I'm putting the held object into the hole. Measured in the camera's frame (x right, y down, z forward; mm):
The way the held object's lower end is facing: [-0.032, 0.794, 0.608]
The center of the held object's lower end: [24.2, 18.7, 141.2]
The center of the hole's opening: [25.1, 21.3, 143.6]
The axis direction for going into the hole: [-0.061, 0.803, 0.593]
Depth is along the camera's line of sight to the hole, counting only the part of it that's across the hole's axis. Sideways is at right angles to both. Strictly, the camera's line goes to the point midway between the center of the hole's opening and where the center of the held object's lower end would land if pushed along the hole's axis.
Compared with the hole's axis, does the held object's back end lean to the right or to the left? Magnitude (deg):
1.3 degrees left

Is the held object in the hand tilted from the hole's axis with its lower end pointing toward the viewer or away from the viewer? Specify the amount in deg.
1.4 degrees away

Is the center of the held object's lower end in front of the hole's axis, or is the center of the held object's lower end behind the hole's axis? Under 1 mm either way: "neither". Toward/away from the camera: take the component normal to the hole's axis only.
neither

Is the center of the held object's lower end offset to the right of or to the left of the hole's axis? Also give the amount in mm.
0.9 mm left
